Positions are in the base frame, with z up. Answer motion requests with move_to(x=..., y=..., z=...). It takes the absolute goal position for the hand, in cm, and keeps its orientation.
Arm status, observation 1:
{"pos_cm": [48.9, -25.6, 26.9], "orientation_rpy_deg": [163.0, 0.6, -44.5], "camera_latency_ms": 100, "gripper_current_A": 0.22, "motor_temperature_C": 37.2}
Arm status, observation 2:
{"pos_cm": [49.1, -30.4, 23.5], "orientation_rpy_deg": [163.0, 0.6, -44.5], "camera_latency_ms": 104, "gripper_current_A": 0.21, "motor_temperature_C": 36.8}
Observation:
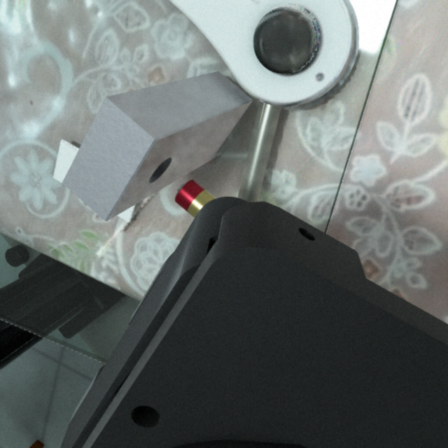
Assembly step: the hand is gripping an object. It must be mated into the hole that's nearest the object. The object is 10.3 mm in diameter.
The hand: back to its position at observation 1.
move_to(x=48.9, y=-25.6, z=26.9)
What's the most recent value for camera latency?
104 ms
